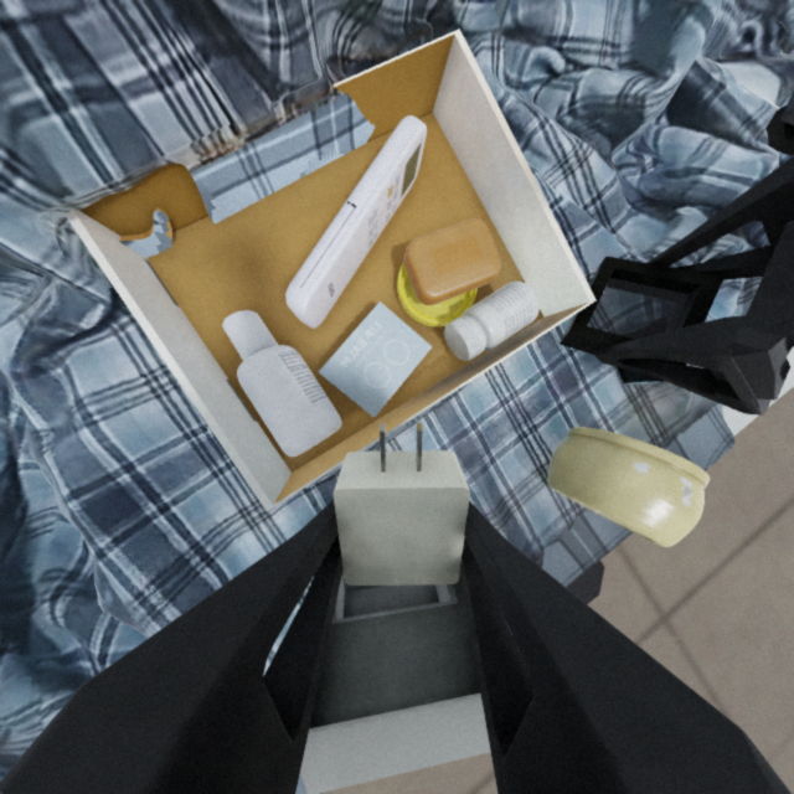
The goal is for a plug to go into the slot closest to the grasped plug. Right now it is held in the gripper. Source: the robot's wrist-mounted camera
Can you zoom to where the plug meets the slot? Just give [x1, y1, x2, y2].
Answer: [310, 380, 590, 660]
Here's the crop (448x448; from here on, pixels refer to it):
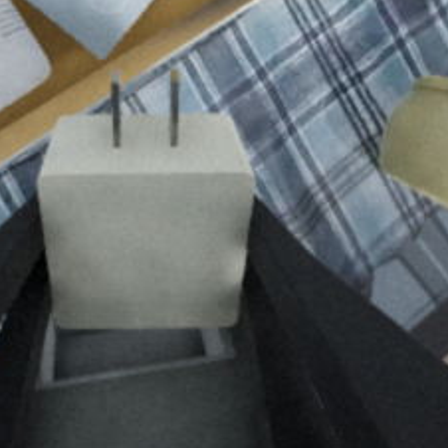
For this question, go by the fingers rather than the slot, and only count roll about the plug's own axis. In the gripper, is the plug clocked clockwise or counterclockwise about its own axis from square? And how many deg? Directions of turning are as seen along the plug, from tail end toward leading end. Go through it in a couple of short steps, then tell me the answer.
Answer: Across its leading end, its midline runs from (65, 288) to (226, 286)
Square in the fingers, that would run from (66, 284) to (226, 290)
So it's rolled about 3° counterclockwise
Final answer: Counterclockwise, 3°
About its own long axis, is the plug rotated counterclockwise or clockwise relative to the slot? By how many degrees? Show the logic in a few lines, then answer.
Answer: Across its leading end, its midline runs from (65, 288) to (226, 286)
Matched to the slot, that would run from (64, 298) to (223, 276)
So it's rolled about 7° clockwise
Final answer: Clockwise, 7°
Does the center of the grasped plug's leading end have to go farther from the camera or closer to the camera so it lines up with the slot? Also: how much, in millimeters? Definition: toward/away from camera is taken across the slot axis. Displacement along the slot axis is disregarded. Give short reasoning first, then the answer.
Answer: Leading end at (145, 287), slot at (130, 319)
Gap along the axis ≈ 11.6 mm
Pushed straight in, it lands at (146, 316)
Its miss has a component of 2.3 px farther from the camera
Scale that way ≈ 3.69 px/mm
Offset = 2.3 / 3.69 = 0.6 mm
Final answer: Closer, 0.6 mm
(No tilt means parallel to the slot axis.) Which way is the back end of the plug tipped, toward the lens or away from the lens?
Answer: Toward the lens
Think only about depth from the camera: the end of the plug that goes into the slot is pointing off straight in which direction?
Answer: Away from the camera
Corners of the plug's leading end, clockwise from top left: (71, 252), (218, 250), (235, 329), (57, 331)
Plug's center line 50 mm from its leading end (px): (145, 136)
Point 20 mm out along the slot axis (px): (128, 267)
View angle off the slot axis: 33°
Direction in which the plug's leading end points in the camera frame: [0.01, 0.93, 0.36]
